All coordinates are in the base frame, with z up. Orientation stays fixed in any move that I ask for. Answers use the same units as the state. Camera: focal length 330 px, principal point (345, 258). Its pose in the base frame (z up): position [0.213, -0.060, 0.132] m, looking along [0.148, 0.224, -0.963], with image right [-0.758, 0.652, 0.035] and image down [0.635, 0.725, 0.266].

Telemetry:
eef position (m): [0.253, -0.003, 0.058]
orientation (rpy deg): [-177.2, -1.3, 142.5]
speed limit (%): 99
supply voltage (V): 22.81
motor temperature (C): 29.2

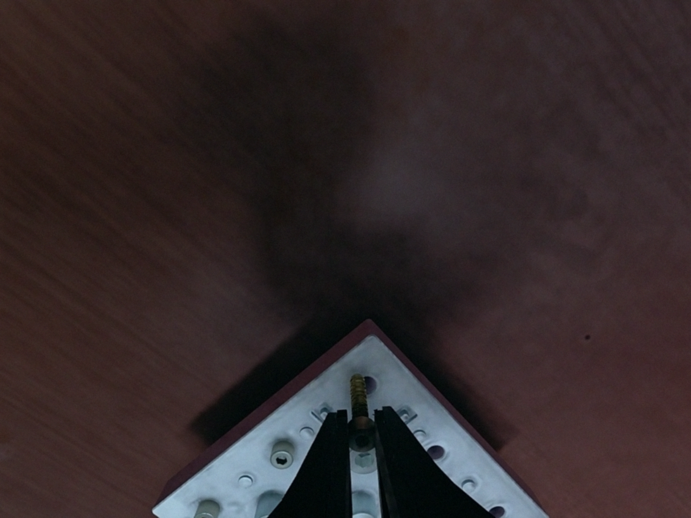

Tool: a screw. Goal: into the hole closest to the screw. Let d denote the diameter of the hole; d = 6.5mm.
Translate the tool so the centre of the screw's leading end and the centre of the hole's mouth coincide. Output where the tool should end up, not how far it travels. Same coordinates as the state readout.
[0.253, 0.003, 0.056]
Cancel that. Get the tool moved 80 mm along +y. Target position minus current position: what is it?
[0.000, 0.080, 0.000]
